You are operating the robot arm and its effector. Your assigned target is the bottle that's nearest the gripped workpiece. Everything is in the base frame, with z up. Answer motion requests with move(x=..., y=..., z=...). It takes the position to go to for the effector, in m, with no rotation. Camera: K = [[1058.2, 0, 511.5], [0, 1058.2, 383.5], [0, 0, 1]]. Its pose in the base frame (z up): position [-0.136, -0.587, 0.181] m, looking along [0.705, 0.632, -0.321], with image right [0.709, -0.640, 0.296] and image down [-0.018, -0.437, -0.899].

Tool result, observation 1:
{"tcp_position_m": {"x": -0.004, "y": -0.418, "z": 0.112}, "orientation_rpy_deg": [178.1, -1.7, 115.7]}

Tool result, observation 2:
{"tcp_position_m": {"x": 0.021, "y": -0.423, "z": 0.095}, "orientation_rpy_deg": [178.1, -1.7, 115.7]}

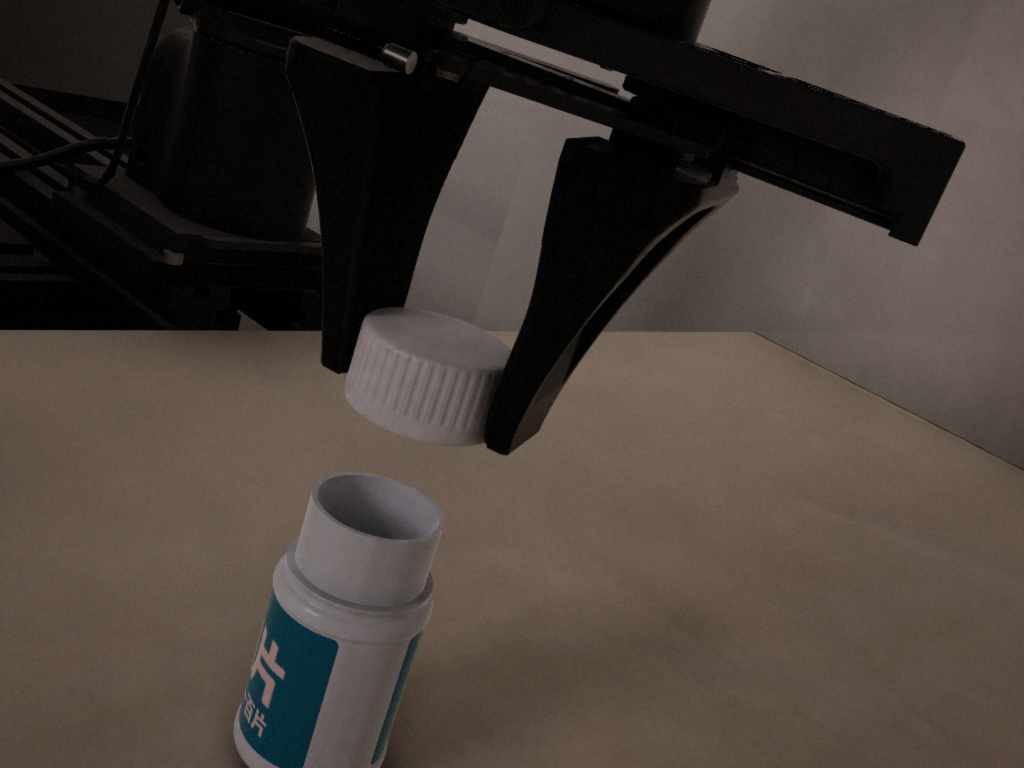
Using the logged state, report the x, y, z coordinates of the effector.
{"x": 0.021, "y": -0.423, "z": 0.095}

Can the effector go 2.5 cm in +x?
move(x=0.046, y=-0.423, z=0.095)

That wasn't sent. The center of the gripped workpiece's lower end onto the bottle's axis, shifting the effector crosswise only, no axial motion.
move(x=0.014, y=-0.426, z=0.095)

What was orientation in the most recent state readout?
[178.1, -1.7, 115.7]
